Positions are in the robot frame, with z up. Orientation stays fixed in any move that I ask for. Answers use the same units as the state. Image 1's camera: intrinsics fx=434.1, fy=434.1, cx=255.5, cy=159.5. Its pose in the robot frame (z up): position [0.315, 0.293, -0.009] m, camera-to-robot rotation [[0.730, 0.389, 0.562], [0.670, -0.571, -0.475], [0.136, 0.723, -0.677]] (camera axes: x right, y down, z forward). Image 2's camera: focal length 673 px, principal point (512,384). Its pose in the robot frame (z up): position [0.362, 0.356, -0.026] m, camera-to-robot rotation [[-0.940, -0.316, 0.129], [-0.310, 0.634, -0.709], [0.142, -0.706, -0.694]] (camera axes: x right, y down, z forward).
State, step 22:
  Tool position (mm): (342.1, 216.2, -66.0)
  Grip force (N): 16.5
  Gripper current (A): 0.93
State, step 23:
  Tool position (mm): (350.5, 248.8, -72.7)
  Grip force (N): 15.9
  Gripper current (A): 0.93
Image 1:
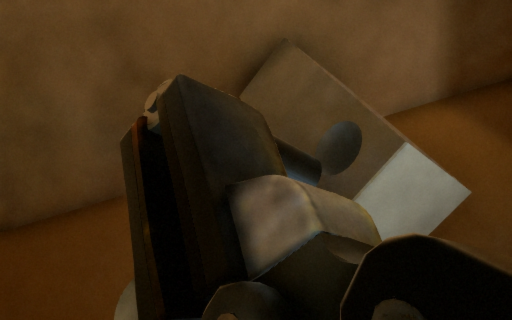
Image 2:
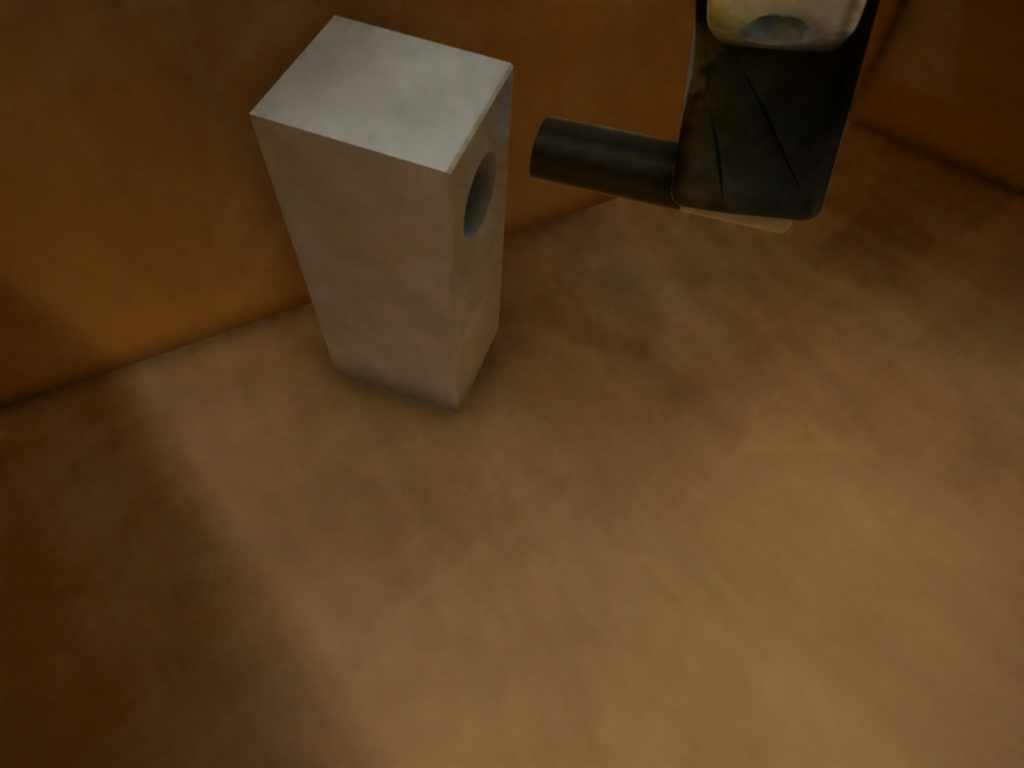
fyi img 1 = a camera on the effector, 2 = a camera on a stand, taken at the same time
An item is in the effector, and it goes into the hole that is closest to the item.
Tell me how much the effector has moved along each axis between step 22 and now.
(8.4, 32.6, -6.7)
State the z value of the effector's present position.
-72.7
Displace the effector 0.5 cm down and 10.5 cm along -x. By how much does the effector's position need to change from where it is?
(-105.0, 0.0, -5.0)
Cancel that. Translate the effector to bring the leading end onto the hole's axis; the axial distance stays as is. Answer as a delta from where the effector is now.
(0.0, 7.3, -7.9)
